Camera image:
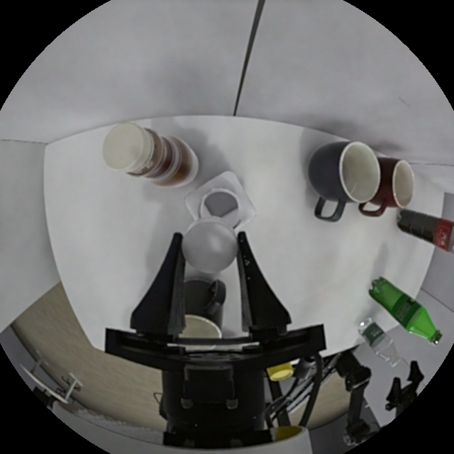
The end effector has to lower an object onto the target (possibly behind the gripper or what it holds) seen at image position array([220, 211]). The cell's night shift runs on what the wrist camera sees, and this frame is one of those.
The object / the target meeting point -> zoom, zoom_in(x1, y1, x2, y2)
zoom_in(140, 140, 300, 300)
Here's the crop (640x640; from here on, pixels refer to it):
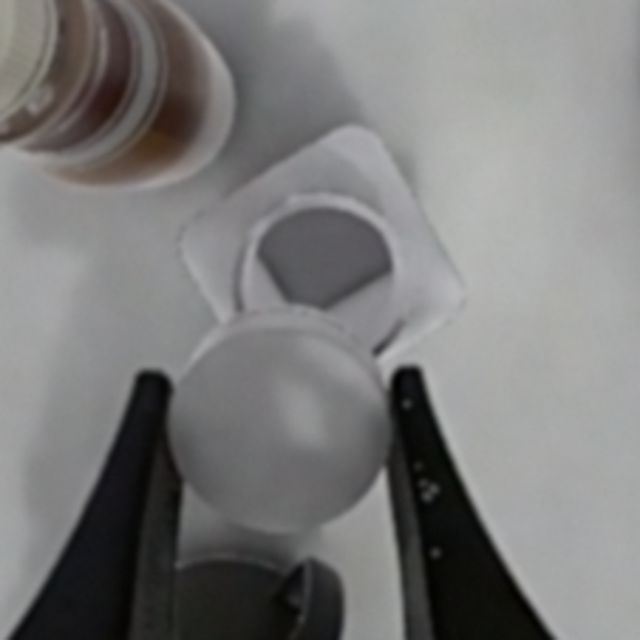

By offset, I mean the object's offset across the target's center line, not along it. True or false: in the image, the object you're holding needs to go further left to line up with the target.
False

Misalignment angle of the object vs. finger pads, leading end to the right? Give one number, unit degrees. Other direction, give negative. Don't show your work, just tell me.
0.7

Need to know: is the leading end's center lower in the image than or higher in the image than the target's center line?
Lower

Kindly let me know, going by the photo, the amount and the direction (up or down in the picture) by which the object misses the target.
Down, 23.0 mm
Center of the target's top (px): [322, 287]
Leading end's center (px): [283, 404]
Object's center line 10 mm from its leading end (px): [280, 423]
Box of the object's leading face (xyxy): [182, 304, 386, 495]
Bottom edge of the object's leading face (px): [286, 496]
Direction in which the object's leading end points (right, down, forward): [-0.04, -0.27, 0.96]
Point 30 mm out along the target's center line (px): [323, 318]
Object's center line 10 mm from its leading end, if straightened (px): [281, 422]
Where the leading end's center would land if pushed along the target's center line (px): [284, 398]
